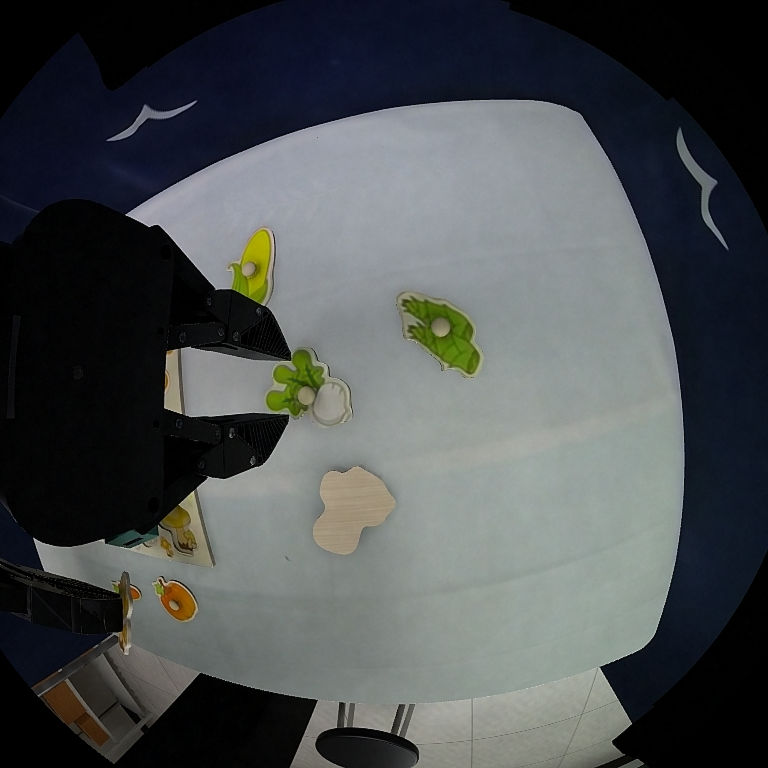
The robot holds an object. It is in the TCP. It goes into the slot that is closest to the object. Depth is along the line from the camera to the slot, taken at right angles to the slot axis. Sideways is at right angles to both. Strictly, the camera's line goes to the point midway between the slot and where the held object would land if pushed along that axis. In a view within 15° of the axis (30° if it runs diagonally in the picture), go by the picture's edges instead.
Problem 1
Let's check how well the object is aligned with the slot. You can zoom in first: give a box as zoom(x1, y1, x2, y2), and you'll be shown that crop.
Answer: zoom(30, 500, 200, 670)
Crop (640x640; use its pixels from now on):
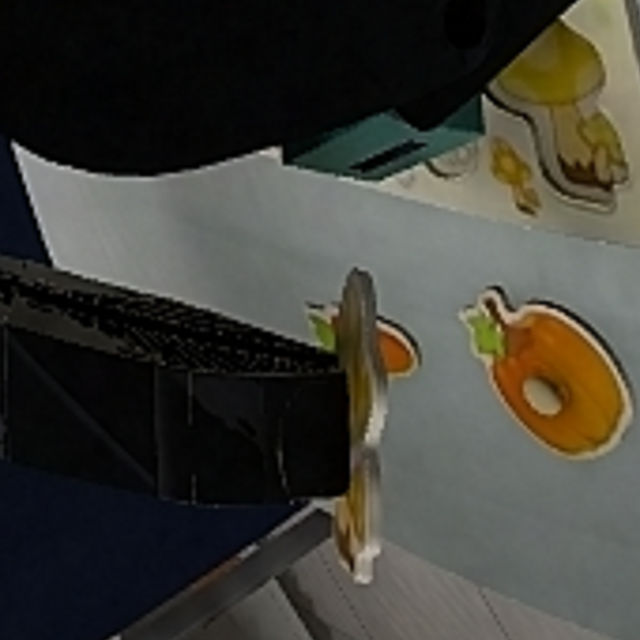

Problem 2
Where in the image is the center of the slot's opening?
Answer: [386, 157]

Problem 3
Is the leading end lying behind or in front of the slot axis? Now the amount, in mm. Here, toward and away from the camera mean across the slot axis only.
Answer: Can't tell exactly from this view: somewhere between 14.0 mm in front and 1.0 mm behind. A closer look or another angle would help.

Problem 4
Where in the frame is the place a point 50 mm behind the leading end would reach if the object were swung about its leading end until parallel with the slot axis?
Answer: [395, 504]

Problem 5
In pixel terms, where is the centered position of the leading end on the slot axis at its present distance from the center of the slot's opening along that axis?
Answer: [400, 279]

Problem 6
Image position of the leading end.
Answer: [355, 272]

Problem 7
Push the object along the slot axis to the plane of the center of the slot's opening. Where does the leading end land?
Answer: [344, 145]

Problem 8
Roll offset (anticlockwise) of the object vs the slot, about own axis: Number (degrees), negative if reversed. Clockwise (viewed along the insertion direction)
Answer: 12

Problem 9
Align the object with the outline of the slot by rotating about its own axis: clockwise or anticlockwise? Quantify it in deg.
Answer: clockwise, 12°

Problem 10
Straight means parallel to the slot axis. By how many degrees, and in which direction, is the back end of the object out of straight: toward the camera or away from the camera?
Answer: 12°, toward the camera

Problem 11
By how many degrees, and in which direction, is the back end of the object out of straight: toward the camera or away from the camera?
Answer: 12°, toward the camera

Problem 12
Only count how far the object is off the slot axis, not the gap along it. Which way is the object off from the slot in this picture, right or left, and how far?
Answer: Left, 10.1 mm

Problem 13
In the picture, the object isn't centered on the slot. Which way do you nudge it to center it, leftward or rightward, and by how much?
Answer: Rightward, 10.1 mm

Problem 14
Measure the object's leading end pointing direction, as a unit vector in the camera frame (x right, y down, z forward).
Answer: [-0.37, -0.58, 0.73]

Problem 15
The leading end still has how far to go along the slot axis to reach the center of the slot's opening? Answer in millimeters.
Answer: 28.4 mm

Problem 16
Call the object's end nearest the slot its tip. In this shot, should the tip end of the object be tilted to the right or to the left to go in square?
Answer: It should be tilted to the left.

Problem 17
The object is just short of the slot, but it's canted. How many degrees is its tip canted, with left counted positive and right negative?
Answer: -8°
